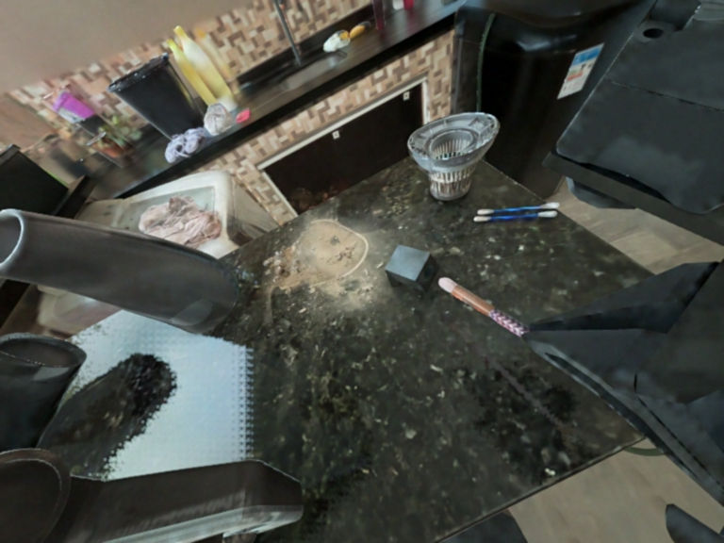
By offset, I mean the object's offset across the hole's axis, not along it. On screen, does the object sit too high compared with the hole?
No

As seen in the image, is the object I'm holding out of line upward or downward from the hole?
downward

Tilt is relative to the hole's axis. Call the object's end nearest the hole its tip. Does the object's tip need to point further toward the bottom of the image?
Yes

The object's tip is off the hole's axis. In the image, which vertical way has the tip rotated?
Up

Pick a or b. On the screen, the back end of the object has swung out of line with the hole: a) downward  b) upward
a
